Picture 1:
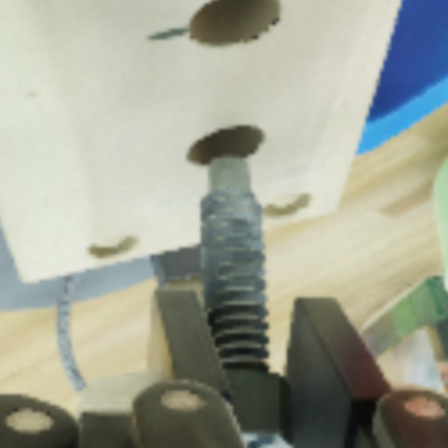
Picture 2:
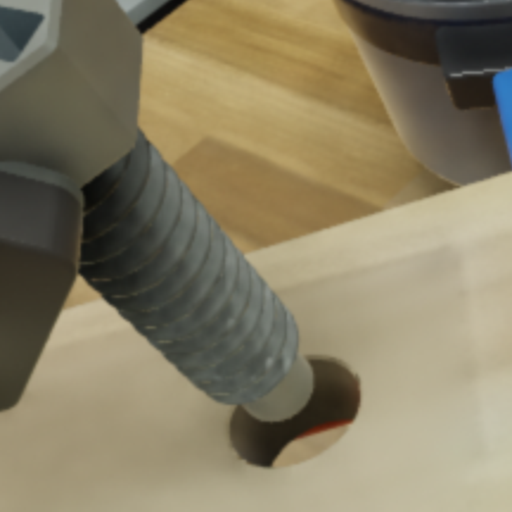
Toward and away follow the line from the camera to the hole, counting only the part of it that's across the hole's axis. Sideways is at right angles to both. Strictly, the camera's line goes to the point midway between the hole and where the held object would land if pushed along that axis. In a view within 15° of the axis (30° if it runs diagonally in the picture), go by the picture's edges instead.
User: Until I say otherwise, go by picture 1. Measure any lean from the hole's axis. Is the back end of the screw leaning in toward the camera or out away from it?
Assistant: toward
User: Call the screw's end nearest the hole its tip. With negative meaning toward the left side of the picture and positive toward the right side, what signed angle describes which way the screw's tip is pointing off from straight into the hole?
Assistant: +12°
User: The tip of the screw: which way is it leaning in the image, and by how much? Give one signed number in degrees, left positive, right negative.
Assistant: -12°
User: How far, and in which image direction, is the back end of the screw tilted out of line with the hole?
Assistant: 12° to the left
